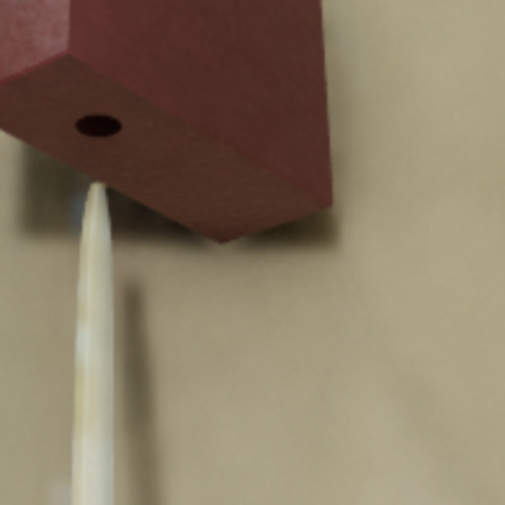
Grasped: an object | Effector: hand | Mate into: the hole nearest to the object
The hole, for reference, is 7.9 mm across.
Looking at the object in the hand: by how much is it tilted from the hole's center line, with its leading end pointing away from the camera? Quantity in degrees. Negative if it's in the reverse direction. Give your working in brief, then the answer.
If it were straight, the object would be seen about 63° from end-on
It's seen about 41° from end-on
Its rear end leans 63 - 41 = 22° toward the camera, so its leading end points away from the camera
=> 22
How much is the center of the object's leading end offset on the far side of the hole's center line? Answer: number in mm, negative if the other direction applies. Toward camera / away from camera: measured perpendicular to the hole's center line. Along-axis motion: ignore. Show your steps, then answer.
Leading end at [97, 185], hole at [98, 126]
Gap along the axis ≈ 7.1 mm
Pushed straight in, it lands at [98, 149]
Its miss has a component of 23.5 px away from the camera
Scale that way ≈ 2.75 px/mm
Offset = 23.5 / 2.75 = 8.5 mm
=> 8.5
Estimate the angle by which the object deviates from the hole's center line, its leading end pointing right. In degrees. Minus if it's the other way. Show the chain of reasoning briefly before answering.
Leading end at [97, 185]
50 mm back along its center line: [93, 403]
If it were straight, that would be at [90, 468]
The difference has a component of 1.2 px right
At about 6.53 px/mm, that's 1.2 / 6.53 = 0.2 mm
Its rear end leans asin(0.2 / 50) = 0° that way
=> 0
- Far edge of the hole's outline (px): [98, 137]
